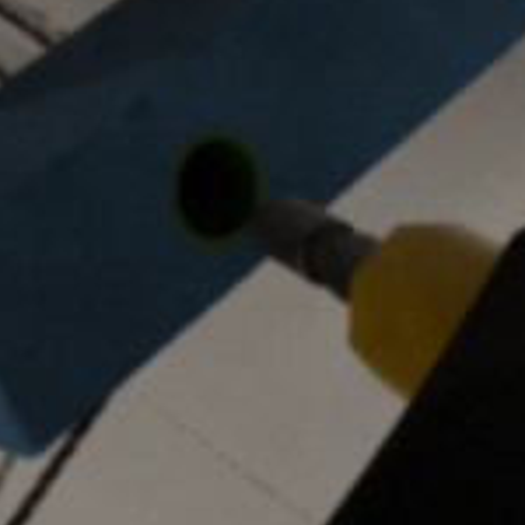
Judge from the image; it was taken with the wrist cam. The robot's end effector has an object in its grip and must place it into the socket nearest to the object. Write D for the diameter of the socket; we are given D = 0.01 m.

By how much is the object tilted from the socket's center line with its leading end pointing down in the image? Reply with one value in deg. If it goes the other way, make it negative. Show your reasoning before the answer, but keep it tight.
Leading end at (262, 215)
30 mm back along its center line: (424, 306)
If it were straight, that would be at (488, 241)
The difference has a component of 70.9 px down in the image
At about 12.86 px/mm, that's 70.9 / 12.86 = 5.5 mm
Its tail end leans asin(5.5 / 30) = 11° that way, so its leading end points up in the image
So: -11
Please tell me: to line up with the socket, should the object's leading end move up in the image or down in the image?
Up
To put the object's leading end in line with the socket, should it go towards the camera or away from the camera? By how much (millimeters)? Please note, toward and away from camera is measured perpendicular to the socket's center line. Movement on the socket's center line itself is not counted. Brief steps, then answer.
Leading end at (262, 215), socket at (217, 189)
Gap along the axis ≈ 15.9 mm
Pushed straight in, it lands at (165, 203)
Its miss has a component of 50.4 px towards the camera
Scale that way ≈ 8.1 px/mm
Offset = 50.4 / 8.1 = 6.2 mm
So: 6.2 mm away
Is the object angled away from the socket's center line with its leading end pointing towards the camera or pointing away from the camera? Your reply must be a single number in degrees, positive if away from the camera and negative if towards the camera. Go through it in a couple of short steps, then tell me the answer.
Leading end at (262, 215)
30 mm back along its center line: (424, 306)
If it were straight, that would be at (488, 241)
The difference has a component of 50.2 px towards the camera
At about 9.3 px/mm, that's 50.2 / 9.3 = 5.4 mm
Its tail end leans asin(5.4 / 30) = 10° that way, so its leading end points away from the camera
So: 10
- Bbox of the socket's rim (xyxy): [177, 139, 256, 239]
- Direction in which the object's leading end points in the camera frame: [-0.38, -0.05, 0.93]
